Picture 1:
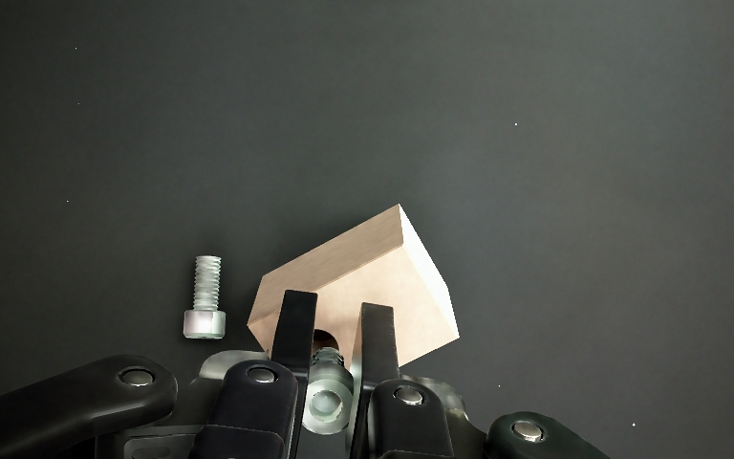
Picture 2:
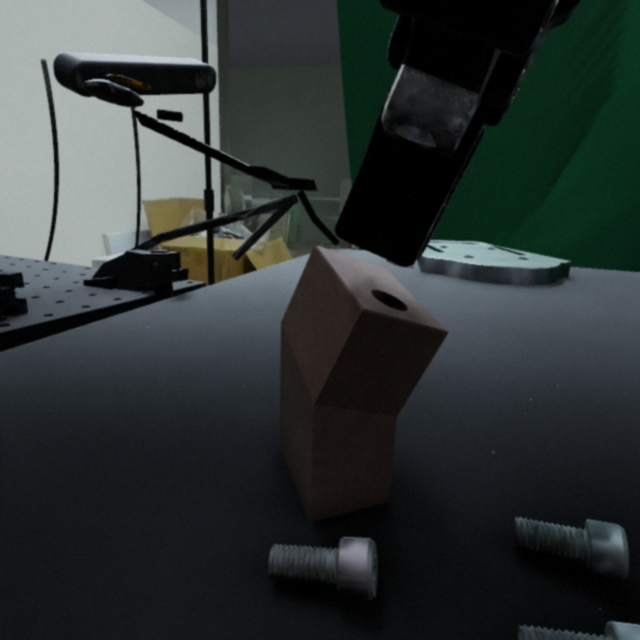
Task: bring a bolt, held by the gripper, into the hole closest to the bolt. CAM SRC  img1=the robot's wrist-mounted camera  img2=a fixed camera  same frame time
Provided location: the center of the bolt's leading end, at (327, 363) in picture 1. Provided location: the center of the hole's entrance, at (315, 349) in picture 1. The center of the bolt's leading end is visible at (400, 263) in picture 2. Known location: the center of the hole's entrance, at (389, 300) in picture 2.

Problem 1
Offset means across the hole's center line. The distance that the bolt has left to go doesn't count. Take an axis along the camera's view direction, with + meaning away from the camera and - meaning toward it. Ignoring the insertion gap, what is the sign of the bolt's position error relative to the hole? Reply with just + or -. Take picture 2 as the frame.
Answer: +

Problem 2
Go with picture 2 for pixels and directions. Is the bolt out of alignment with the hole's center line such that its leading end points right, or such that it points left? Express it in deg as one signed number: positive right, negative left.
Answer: 11

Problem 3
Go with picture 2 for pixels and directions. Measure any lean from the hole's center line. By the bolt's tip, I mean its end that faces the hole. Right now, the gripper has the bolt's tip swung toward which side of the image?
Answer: Right
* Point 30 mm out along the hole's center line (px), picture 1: (306, 422)
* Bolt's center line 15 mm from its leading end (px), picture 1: (326, 387)
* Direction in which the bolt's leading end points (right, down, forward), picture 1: [-0.04, -0.16, 0.99]
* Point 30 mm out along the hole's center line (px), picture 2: (445, 195)
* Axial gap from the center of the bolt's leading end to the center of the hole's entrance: 9 mm
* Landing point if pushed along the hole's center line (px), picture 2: (384, 293)
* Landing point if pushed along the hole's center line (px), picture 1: (329, 343)

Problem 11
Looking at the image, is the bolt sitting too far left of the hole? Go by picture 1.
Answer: No
